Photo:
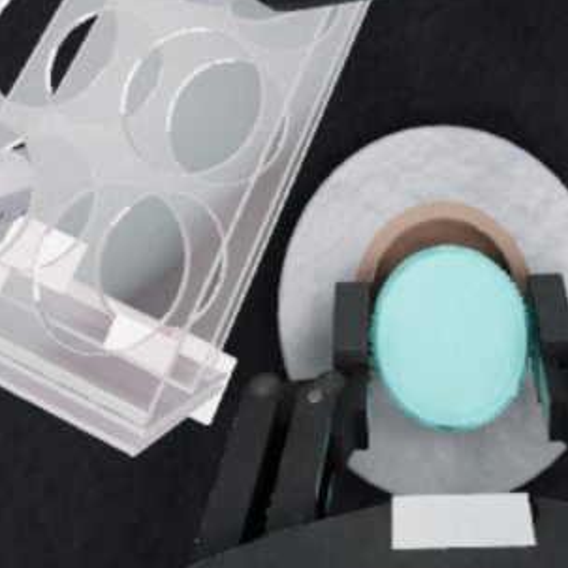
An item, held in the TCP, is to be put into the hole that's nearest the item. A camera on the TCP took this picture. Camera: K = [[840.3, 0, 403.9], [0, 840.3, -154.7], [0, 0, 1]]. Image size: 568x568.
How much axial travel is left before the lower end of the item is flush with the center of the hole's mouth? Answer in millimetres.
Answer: Can't tell exactly when looking along the axis: probably 1 to 25 mm. A side view would help.
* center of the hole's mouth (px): (443, 299)
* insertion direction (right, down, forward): [0.02, 0.42, 0.91]

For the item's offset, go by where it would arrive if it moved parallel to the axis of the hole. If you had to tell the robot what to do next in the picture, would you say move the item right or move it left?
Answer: I'd say move it left.

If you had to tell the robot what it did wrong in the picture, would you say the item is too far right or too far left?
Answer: I'd say it's too far right.
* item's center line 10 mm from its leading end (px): (450, 334)
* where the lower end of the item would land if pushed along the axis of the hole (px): (448, 327)
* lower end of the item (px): (449, 331)
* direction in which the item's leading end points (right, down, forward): [0.01, 0.45, 0.89]

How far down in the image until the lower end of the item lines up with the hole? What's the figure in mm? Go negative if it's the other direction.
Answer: -5.7

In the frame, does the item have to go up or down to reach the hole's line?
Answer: It has to go up in the frame.
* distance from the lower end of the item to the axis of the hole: 5.8 mm
